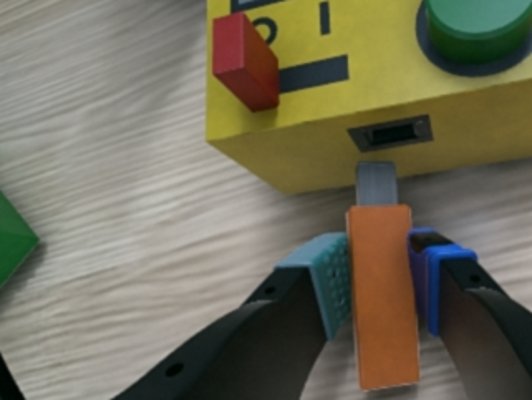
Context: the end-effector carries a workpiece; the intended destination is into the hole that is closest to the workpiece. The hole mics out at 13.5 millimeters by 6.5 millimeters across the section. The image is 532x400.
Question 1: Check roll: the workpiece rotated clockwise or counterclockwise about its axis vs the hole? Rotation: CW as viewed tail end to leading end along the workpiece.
Clockwise
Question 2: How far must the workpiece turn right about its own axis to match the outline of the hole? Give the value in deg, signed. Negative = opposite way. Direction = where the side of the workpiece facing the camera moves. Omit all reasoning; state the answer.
-23.3
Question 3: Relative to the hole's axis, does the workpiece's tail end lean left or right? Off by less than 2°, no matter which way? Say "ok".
ok
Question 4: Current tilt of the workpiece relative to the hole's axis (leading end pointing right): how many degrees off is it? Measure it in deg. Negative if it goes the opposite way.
1.2
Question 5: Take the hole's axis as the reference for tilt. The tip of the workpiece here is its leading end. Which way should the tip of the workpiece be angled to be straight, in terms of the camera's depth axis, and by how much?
Away from the camera, 13.0°
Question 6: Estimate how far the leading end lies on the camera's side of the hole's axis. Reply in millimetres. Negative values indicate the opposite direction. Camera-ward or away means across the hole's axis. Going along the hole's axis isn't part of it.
-8
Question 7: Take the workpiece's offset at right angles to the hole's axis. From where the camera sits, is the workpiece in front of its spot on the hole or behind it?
behind
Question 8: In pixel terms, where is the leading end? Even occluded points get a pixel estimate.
x=374, y=162
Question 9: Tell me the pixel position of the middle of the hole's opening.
x=391, y=135
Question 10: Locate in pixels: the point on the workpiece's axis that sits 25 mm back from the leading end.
x=379, y=240
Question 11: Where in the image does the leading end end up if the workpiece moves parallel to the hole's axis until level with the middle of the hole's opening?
x=373, y=149
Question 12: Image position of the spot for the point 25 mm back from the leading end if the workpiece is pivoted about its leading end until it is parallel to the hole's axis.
x=380, y=238
